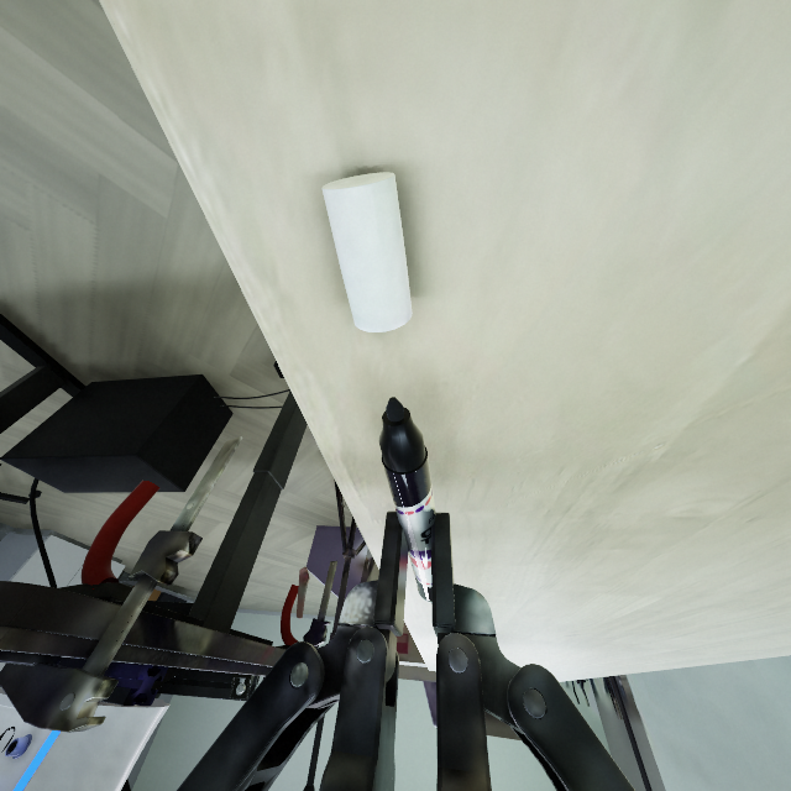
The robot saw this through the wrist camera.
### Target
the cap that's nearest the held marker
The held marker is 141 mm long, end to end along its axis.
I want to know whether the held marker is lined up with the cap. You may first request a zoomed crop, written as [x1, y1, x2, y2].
[220, 240, 480, 500]
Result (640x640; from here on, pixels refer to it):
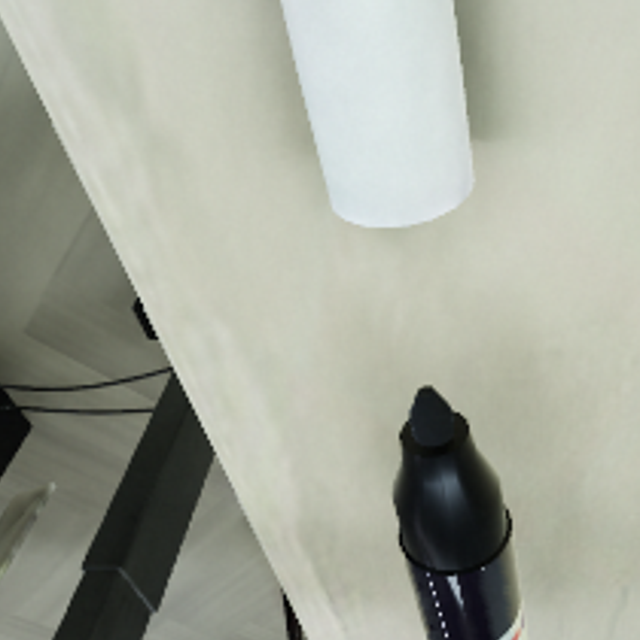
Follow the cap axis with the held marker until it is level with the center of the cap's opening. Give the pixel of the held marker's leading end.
(396, 244)
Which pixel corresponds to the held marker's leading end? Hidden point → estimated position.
(425, 388)
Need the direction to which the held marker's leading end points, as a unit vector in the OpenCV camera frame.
[-0.15, -0.77, -0.62]
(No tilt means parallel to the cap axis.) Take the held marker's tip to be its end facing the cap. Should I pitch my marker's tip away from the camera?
No.
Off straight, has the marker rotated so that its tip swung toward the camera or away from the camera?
Away from the camera
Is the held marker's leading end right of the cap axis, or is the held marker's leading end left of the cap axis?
left
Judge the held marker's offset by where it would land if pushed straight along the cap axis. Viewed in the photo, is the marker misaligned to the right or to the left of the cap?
Left
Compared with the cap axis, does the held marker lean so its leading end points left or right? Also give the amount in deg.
0 degrees
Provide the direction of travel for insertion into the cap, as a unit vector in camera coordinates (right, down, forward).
[-0.13, -0.71, -0.69]
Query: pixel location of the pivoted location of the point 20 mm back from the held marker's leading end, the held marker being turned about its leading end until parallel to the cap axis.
(447, 500)
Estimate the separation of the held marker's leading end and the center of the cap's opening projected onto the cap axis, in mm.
18.4 mm
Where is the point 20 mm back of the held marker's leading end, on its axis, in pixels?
(450, 510)
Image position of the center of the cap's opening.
(402, 188)
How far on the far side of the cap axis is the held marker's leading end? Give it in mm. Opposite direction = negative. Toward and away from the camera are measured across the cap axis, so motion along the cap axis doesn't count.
-10.0
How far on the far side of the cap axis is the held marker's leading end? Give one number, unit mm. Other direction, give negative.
-10.0
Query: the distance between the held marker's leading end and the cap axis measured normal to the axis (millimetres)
10.1 mm
